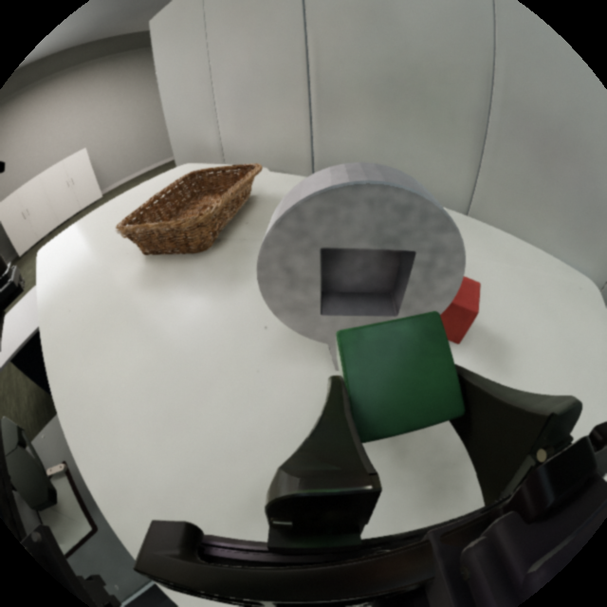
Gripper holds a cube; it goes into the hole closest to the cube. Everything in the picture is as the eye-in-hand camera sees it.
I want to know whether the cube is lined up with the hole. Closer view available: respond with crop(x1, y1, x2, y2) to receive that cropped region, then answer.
crop(230, 160, 540, 470)
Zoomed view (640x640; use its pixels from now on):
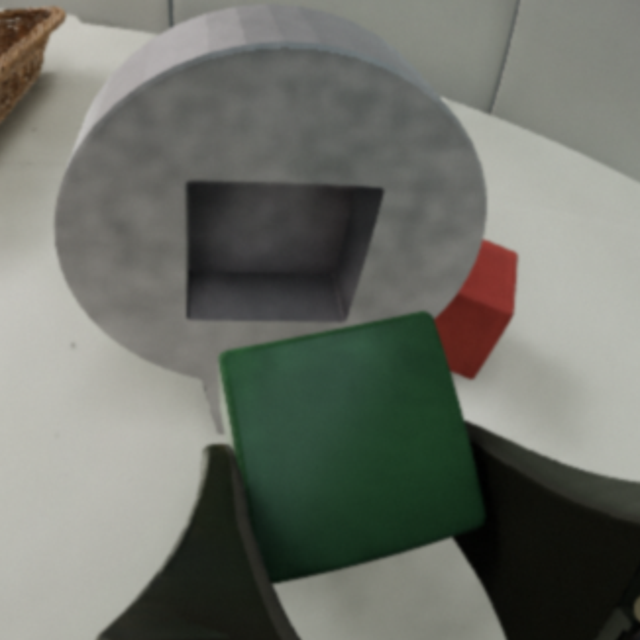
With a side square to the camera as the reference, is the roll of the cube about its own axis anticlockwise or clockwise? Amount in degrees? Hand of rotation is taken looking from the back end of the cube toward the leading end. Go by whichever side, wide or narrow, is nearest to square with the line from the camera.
Clockwise, 13°
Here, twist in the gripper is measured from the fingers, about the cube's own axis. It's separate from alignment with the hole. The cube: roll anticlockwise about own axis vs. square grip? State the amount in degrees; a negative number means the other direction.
+7
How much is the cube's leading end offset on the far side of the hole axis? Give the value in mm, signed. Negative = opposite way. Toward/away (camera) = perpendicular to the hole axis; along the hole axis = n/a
+8
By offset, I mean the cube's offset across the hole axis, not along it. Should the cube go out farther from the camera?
No
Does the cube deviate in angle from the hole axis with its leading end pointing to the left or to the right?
Left
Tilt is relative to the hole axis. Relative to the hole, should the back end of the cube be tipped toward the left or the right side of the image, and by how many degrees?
Toward the left side, 6 degrees
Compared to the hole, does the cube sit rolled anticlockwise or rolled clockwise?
Anticlockwise
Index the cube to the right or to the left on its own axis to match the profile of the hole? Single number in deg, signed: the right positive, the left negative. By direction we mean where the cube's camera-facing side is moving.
+5
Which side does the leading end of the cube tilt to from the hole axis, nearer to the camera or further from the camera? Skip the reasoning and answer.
Nearer
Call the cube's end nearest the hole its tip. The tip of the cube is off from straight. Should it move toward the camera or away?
away
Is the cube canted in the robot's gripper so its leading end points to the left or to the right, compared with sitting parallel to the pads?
Left
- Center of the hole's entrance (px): [277, 260]
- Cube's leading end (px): [312, 362]
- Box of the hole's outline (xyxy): [185, 180, 385, 322]
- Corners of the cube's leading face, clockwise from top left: [216, 350], [432, 307], [375, 370], [219, 402]
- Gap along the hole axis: 31 mm
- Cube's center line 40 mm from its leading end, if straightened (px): [330, 509]
